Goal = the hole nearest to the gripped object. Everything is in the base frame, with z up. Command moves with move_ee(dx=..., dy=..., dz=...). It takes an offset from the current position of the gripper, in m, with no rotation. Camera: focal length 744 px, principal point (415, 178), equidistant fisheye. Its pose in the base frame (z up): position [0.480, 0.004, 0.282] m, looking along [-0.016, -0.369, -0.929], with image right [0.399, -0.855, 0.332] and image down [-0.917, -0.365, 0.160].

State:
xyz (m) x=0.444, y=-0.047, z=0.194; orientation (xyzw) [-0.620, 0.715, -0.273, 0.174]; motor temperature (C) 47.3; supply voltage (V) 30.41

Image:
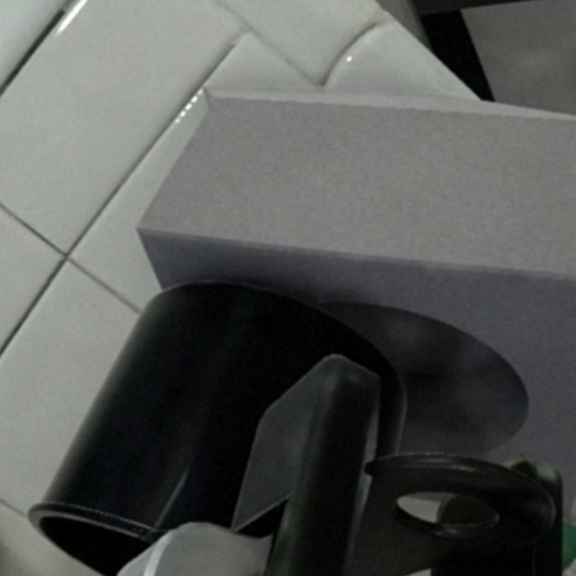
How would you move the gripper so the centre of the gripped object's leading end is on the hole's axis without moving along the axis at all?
move_ee(dx=0.001, dy=-0.029, dz=0.008)
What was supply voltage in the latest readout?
30.41 V
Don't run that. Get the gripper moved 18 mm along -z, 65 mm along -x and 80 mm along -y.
move_ee(dx=-0.065, dy=-0.080, dz=-0.018)
